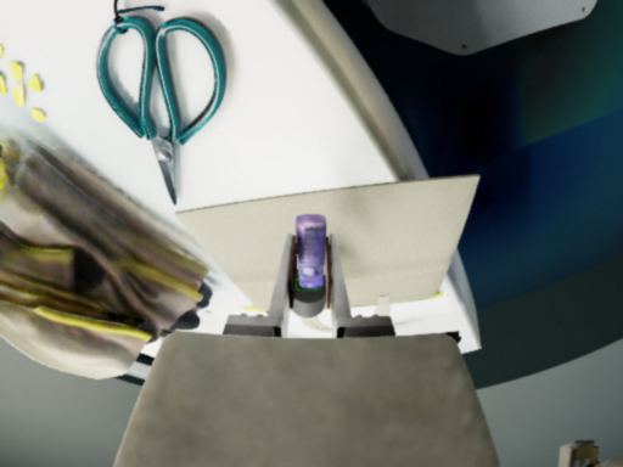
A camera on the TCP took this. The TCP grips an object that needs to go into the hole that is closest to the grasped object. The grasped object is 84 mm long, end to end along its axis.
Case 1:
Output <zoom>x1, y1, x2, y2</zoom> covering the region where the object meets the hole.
<zoom>260, 200, 390, 330</zoom>
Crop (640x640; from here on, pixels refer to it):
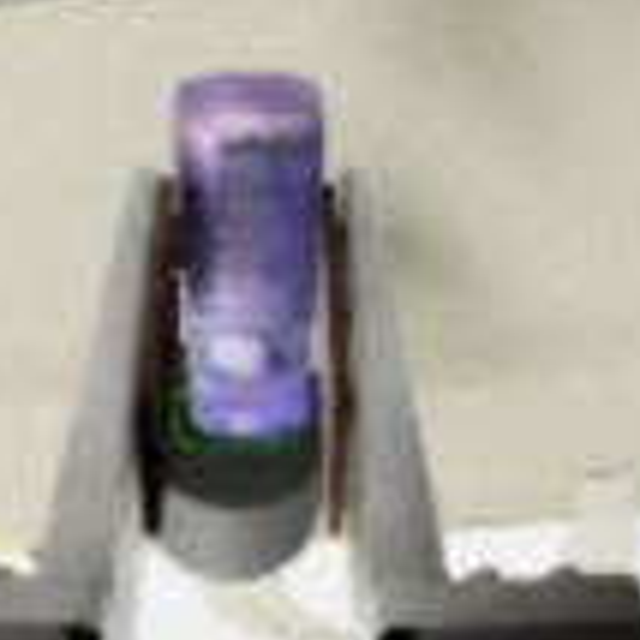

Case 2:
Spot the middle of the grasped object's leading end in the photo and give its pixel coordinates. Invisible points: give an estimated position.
(251, 416)

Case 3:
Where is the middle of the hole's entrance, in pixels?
(234, 417)

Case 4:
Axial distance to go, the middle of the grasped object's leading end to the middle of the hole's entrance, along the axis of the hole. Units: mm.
Can't tell exactly from this far: about 7 to 37 mm. A closer look would settle it.

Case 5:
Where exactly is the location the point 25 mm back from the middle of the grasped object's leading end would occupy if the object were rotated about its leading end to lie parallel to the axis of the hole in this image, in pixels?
(255, 349)

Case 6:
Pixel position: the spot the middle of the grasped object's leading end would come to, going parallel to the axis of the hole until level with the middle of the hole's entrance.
(247, 475)

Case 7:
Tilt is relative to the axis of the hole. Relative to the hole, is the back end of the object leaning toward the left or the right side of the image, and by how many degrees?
Toward the left side, 2.0 degrees

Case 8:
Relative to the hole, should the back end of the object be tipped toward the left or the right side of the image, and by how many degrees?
Toward the right side, 2.0 degrees

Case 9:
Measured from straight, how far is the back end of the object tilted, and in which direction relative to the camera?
4.2°, away from the camera

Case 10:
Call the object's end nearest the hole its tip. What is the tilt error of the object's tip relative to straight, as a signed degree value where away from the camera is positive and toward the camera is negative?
-4.2°

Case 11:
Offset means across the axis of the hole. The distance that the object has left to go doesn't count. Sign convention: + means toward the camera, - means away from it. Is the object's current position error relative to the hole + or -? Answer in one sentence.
The error is +.
